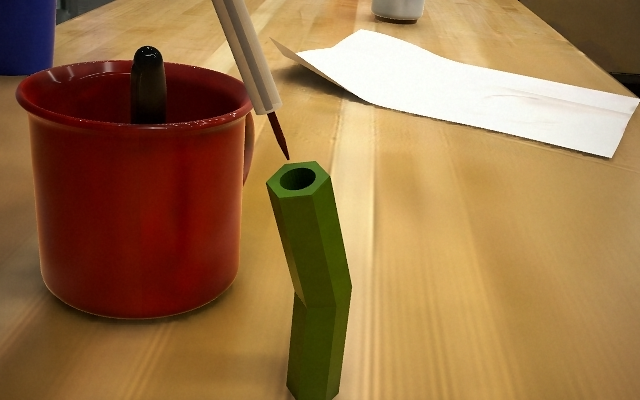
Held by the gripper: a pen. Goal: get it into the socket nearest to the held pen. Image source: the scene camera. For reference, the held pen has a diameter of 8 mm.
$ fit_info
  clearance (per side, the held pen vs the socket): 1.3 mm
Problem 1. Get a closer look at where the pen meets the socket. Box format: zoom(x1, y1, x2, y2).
zoom(230, 50, 380, 200)
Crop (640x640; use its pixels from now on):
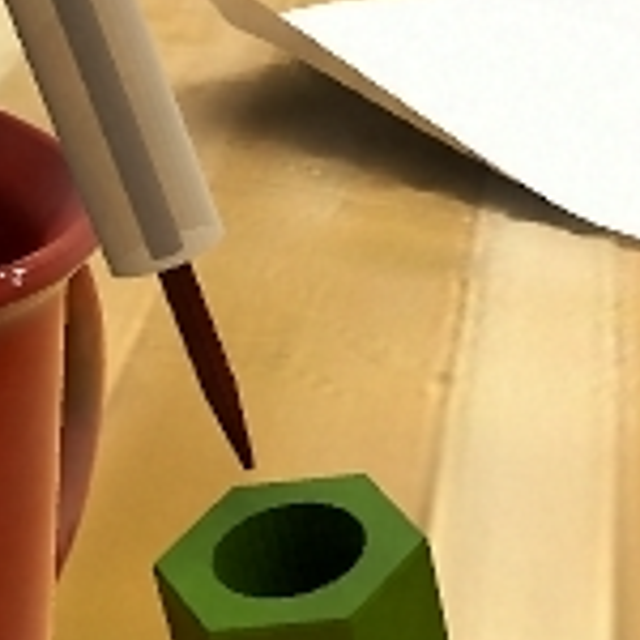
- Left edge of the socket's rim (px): (211, 567)
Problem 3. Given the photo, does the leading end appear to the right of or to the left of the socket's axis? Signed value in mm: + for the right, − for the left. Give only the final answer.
-1.3
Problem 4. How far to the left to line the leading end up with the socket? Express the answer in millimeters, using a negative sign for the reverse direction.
-1.3
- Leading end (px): (249, 468)
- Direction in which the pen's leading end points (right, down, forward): [0.32, 0.86, 0.39]
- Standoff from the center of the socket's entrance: 3.0 mm
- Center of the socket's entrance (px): (288, 549)
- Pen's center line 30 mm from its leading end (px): (90, 52)
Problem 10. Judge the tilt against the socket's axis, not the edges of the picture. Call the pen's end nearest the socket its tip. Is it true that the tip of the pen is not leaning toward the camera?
No
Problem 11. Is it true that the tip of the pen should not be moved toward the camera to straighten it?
Yes
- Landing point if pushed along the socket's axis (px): (258, 503)
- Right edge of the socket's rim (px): (365, 531)
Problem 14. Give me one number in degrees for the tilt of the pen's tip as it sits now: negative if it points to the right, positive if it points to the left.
-7.2°
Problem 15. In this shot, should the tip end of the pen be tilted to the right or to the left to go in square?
It should be tilted to the left.
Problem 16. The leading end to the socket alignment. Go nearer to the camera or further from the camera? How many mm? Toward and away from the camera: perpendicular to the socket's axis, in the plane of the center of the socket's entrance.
Nearer, 6.1 mm
